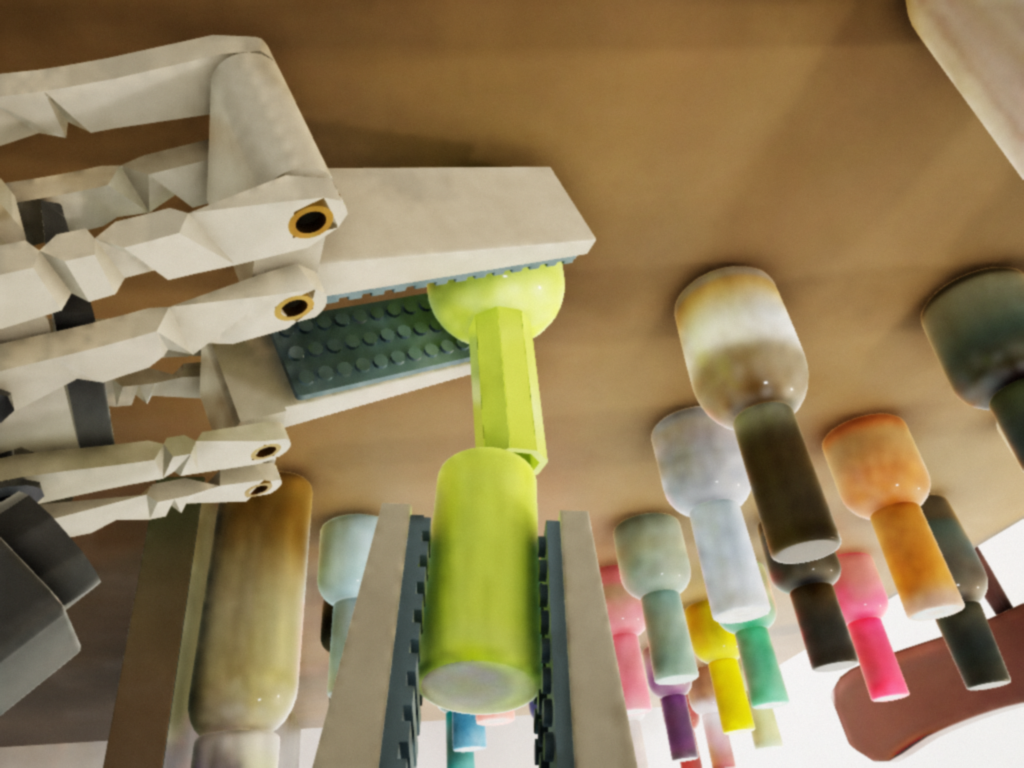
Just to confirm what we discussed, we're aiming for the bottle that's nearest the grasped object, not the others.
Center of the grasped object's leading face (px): [487, 478]
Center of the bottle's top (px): [512, 465]
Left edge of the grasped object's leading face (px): [438, 479]
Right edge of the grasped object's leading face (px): [536, 476]
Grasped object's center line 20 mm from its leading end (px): [482, 580]
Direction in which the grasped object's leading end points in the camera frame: [0.01, -0.67, 0.74]
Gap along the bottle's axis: 5.8 mm
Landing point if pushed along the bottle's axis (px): [484, 448]
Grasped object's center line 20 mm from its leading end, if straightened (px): [495, 593]
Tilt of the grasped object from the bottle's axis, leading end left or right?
Right
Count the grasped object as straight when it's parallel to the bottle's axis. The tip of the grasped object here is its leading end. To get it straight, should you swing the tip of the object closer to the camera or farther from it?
closer
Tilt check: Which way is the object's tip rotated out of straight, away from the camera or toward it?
The tip is rotated 13° away from the camera.
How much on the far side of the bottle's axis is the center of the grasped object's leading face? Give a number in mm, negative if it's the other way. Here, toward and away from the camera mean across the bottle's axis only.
-7.0
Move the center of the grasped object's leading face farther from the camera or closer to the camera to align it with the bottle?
Farther
